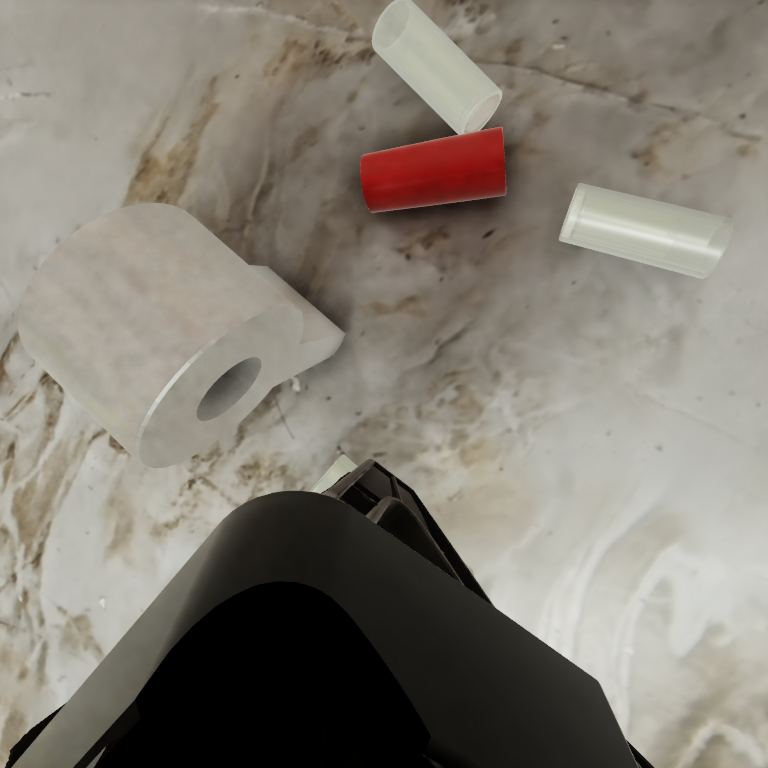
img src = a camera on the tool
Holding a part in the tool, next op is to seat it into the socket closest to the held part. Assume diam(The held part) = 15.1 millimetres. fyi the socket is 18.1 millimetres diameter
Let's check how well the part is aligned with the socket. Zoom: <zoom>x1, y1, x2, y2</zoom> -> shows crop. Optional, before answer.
<zoom>130, 340, 370, 580</zoom>
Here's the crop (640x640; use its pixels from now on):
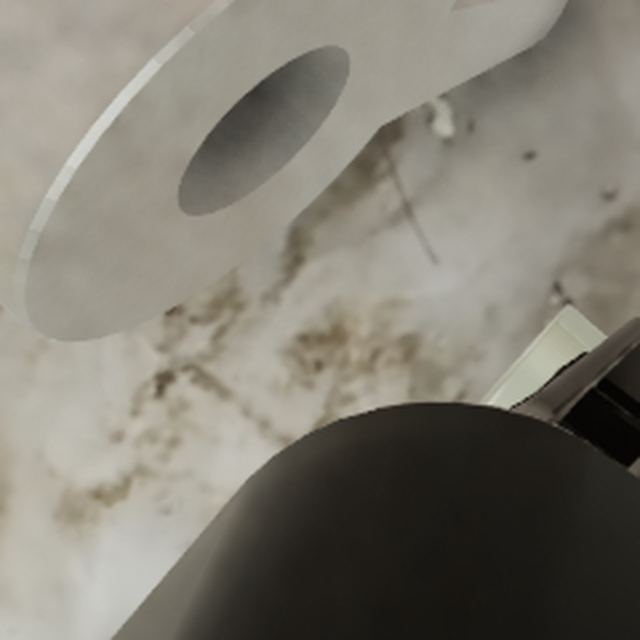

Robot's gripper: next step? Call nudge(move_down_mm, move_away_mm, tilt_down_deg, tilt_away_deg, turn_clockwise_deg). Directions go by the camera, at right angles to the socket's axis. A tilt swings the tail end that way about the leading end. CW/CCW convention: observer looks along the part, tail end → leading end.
nudge(-1.5, -0.2, 1, -8, 0)

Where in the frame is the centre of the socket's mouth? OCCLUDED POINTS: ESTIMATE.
[267, 131]

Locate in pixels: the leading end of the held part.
[504, 377]

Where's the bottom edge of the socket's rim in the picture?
[184, 213]

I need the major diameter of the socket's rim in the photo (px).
229

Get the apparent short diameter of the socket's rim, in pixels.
78

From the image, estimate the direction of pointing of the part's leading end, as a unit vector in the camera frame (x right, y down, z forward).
[-0.75, -0.66, 0.01]

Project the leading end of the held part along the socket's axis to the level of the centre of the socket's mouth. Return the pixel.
[254, 145]

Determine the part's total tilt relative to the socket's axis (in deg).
8
